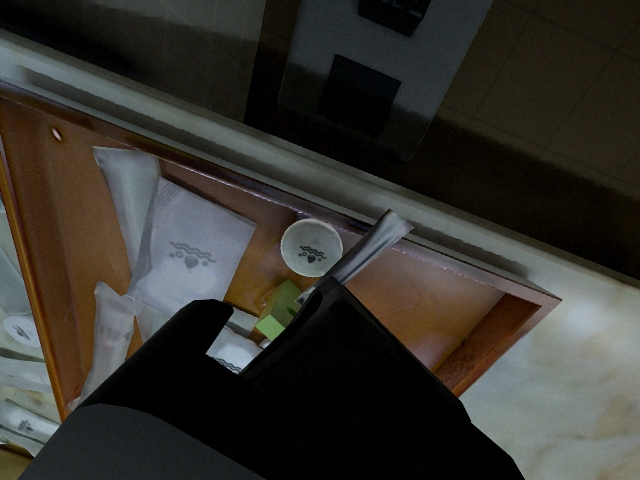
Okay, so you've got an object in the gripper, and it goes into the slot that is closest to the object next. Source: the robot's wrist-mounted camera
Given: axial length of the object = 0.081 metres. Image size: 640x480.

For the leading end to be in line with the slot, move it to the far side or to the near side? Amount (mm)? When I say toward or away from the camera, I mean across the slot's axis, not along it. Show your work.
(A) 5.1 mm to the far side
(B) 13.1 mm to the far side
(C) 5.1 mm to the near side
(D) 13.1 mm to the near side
Leading end at (303, 308), slot at (294, 313)
Gap along the axis ≈ 12.2 mm
Pushed straight in, it lands at (290, 317)
Its miss has a component of 4.8 px to the near side
Scale that way ≈ 0.94 px/mm
Offset = 4.8 / 0.94 = 5.1 mm
=> A
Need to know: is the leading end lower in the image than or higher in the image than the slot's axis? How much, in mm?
lower, 0.8 mm
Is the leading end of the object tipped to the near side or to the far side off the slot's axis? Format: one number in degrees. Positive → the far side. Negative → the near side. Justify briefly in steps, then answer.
If it were straight, the object would be seen about 57° from end-on
It's seen about 54° from end-on
Its back end leans 57 - 54 = 3° to the near side, so its leading end points to the far side
=> 3
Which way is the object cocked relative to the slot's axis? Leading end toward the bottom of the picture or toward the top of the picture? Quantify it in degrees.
down, 6°
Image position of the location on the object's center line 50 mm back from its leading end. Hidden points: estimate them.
(359, 257)
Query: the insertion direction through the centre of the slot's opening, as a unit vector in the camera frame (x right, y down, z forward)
[-0.73, 0.61, 0.33]
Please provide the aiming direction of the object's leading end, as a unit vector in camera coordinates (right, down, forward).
[-0.65, 0.68, 0.34]
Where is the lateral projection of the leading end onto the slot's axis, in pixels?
(306, 304)
